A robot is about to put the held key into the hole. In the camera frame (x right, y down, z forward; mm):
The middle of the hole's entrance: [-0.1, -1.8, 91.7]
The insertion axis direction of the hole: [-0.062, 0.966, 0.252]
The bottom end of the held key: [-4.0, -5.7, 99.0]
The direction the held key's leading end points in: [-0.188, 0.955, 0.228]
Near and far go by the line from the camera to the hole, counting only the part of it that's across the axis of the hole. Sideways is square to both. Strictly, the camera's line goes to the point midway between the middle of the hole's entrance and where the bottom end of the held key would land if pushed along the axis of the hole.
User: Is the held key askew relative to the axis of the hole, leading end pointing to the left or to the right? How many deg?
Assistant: 7 degrees left
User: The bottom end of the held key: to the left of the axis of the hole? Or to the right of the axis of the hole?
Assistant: left
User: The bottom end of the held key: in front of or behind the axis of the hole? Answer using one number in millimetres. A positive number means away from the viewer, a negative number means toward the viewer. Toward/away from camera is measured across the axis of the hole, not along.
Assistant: 8.1
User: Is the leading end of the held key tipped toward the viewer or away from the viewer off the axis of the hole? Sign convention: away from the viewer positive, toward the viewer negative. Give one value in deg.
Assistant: -1
